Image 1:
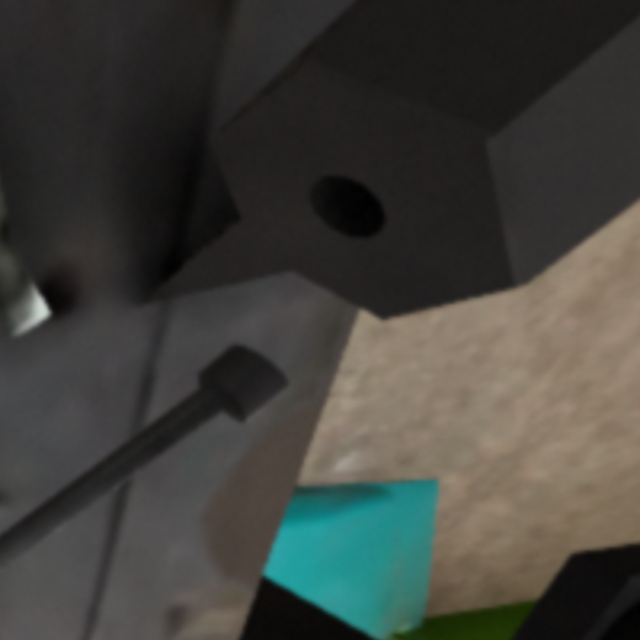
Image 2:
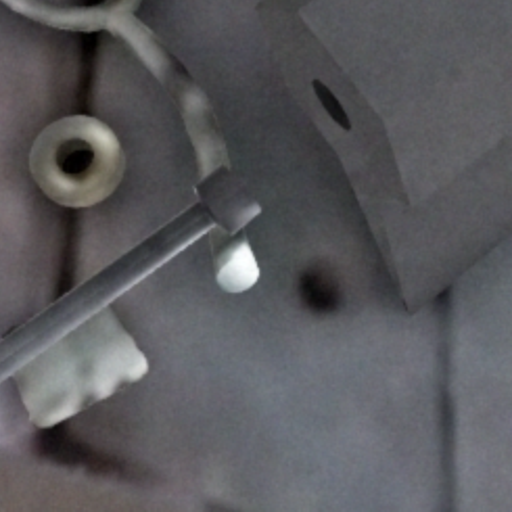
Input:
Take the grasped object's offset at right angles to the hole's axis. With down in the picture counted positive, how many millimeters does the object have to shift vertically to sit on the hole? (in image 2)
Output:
-2.0 mm

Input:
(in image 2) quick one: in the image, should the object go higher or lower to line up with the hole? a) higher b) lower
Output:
a

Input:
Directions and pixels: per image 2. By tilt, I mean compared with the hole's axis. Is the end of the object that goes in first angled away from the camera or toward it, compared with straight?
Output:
toward

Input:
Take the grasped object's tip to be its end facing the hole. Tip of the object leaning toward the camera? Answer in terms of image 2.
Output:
Yes

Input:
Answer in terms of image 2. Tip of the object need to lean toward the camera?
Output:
No

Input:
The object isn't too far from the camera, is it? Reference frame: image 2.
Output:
No, it isn't.
